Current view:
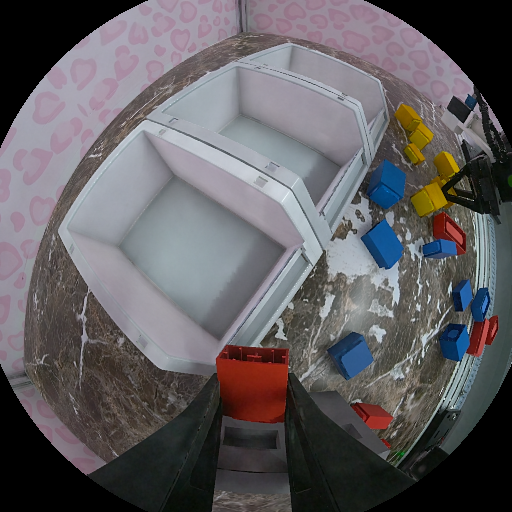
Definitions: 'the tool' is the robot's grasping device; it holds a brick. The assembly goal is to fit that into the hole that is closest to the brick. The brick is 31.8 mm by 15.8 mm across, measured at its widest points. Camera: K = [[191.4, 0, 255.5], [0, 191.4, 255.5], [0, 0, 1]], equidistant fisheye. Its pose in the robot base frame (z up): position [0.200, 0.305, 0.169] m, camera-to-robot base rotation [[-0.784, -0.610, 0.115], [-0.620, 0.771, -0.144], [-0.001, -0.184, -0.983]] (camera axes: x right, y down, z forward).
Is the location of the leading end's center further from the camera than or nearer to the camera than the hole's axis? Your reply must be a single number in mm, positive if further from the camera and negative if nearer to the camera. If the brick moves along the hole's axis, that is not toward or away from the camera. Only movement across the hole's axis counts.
-5.7
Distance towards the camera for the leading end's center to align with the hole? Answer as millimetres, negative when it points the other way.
-5.7
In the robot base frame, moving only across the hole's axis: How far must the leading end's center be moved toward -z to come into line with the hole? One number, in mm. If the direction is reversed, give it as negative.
5.7
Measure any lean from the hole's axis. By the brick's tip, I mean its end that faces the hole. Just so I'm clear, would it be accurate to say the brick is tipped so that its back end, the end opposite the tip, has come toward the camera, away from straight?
Yes
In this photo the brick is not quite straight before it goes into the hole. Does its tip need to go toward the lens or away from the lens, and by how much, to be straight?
Toward the lens, 11°
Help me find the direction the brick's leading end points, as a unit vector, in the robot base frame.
[-0.62, 0.76, -0.19]
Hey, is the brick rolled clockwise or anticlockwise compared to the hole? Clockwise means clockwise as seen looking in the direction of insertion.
clockwise
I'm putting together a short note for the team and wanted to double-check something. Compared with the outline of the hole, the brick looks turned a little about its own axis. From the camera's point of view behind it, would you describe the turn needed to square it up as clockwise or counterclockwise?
Counterclockwise
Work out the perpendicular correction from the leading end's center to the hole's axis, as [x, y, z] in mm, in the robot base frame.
[0.3, 0.2, -5.7]
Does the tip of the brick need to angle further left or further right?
Further left
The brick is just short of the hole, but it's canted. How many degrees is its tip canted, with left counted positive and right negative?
-5°
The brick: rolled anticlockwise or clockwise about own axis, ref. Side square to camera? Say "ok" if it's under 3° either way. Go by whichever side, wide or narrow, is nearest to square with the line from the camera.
clockwise
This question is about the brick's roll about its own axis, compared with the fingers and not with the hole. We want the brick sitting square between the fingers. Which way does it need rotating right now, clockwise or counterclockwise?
It needs rotating counterclockwise, by 10°.
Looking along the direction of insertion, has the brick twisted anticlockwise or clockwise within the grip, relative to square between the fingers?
clockwise
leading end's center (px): (255, 415)
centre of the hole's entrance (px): (251, 438)
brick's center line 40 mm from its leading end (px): (254, 359)
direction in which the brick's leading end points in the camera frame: [0.01, 1.00, 0.00]
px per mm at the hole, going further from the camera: 1.0
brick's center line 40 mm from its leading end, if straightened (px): (263, 353)
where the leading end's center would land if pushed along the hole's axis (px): (251, 443)
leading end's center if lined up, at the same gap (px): (254, 410)
